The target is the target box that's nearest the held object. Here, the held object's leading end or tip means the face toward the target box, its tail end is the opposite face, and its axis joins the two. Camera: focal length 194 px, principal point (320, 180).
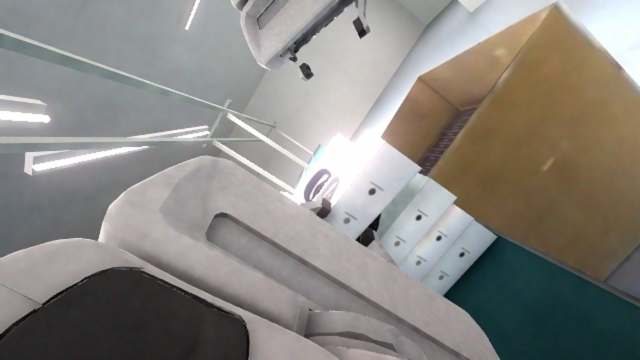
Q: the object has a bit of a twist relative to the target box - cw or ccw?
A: cw
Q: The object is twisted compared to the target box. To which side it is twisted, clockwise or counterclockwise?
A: Clockwise
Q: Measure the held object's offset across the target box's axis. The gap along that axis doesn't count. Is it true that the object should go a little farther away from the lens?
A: Yes
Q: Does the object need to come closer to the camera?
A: No.
